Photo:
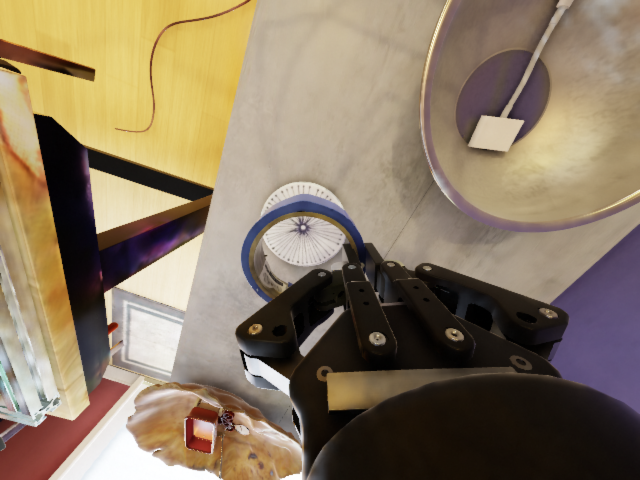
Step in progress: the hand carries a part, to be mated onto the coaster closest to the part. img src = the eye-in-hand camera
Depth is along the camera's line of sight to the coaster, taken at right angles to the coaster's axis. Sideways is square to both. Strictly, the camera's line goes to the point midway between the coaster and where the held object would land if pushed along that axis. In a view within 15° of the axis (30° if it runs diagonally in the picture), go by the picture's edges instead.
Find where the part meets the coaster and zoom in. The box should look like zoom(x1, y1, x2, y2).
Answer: zoom(240, 120, 450, 330)
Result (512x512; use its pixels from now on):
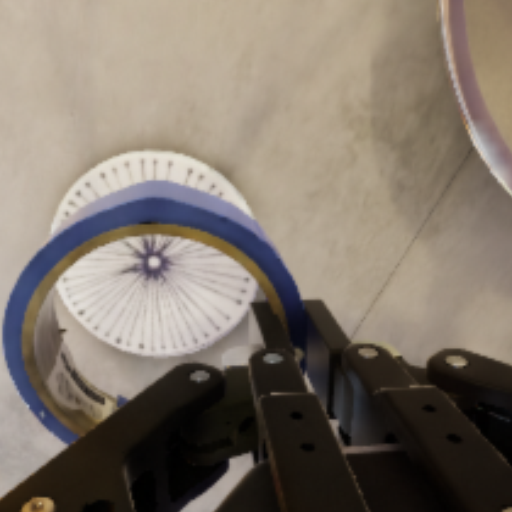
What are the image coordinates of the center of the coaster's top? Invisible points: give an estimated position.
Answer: (154, 263)
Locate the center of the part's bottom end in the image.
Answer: (160, 315)
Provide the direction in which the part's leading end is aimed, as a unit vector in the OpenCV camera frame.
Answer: [-0.03, -0.39, 0.92]
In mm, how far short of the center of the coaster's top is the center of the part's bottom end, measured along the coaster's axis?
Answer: Hard to tell at this size: roughly 46 to 72 mm. A closer look would settle it.
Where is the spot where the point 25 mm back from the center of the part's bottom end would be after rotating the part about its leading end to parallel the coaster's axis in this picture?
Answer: (150, 348)
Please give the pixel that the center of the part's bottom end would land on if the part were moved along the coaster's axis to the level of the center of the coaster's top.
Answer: (179, 255)
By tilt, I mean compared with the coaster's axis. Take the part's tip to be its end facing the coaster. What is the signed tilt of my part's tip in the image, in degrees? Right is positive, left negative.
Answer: -5.6°
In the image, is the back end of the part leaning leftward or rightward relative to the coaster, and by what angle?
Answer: Rightward, 5.6°
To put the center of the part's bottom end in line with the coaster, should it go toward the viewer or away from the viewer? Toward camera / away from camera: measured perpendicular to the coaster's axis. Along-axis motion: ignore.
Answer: away
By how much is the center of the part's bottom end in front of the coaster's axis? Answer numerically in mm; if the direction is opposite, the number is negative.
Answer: +8.6
